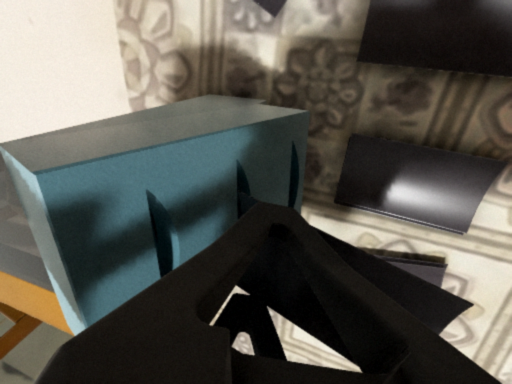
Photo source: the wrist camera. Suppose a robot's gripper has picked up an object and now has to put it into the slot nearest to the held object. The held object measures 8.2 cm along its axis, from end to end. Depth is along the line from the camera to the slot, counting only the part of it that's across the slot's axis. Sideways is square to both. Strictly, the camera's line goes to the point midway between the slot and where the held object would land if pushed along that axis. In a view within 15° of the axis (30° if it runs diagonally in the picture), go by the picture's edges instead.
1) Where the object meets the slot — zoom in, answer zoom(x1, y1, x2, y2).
zoom(190, 150, 390, 350)
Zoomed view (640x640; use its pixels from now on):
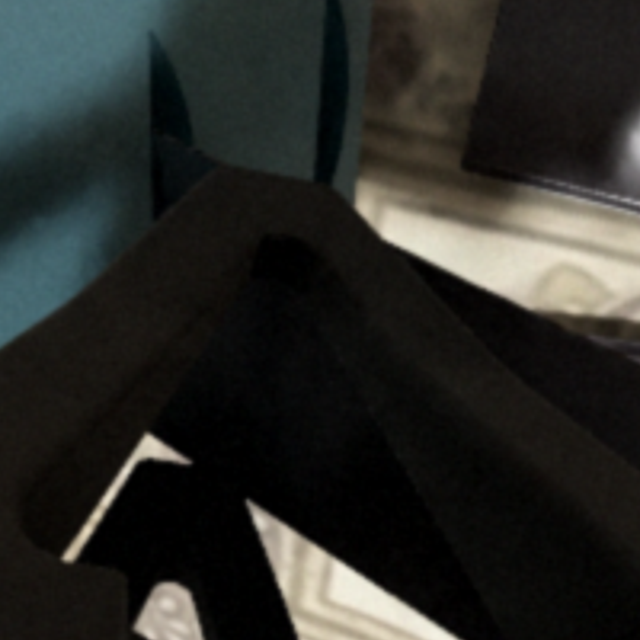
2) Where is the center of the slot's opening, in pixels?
(174, 191)
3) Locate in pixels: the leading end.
(149, 274)
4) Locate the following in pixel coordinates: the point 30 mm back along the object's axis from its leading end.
(336, 381)
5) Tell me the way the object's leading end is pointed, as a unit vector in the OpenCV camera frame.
[-0.82, -0.39, 0.42]
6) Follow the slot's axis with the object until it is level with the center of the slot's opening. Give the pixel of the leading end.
(121, 260)
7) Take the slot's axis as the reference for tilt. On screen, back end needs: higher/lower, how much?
Higher, 2°
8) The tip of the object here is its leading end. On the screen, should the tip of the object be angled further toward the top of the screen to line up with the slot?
No
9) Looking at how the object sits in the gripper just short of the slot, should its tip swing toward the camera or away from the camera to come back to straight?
Its tip should swing 12° away from the camera.
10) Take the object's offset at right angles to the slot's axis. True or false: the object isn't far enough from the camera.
True
